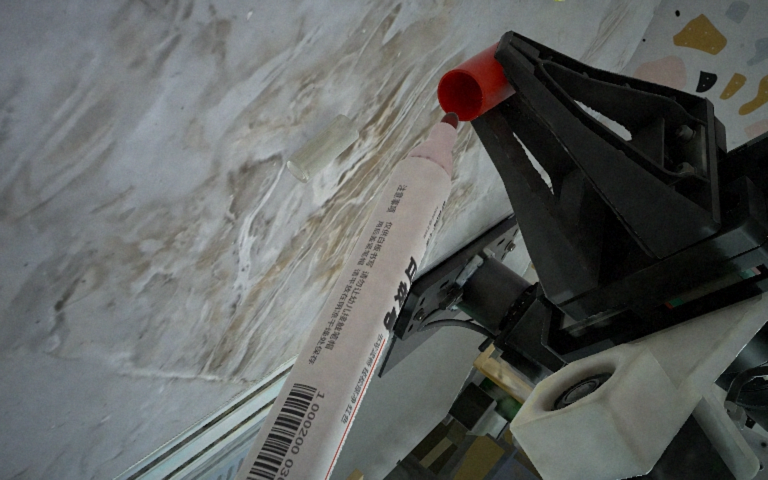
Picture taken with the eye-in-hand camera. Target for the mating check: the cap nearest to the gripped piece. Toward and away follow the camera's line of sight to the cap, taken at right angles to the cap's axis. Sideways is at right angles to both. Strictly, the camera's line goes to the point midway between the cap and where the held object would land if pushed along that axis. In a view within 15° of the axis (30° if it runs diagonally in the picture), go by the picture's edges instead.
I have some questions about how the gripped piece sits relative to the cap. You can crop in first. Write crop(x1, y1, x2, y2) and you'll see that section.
crop(370, 60, 520, 210)
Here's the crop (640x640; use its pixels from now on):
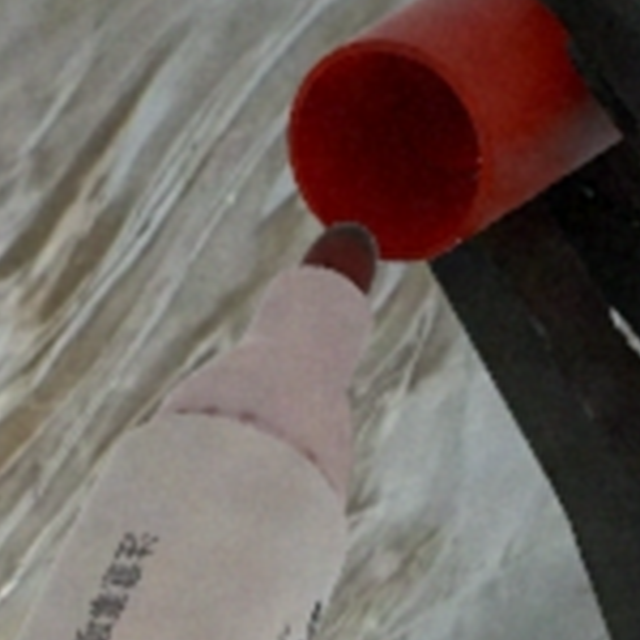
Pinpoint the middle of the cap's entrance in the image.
[386, 153]
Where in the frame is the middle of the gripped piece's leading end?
[356, 231]
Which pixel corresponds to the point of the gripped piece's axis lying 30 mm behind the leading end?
[207, 550]
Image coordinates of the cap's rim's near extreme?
[459, 103]
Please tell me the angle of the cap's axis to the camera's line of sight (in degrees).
31.8 deg
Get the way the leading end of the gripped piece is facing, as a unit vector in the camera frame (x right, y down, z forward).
[0.35, -0.74, 0.57]
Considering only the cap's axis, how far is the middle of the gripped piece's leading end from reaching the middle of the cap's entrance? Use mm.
9.5 mm
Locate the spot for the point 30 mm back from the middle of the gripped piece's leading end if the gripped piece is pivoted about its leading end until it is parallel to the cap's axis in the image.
[118, 394]
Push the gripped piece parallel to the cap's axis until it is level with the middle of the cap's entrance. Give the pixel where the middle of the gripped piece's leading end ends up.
[420, 187]
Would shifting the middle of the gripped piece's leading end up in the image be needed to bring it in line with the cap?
yes
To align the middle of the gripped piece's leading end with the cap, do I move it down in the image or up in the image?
up
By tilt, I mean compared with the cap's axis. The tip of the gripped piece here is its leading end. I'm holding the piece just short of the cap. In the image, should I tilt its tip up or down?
Down
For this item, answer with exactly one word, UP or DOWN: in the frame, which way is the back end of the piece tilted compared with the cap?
DOWN
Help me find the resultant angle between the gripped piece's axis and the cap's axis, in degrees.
21.2 deg
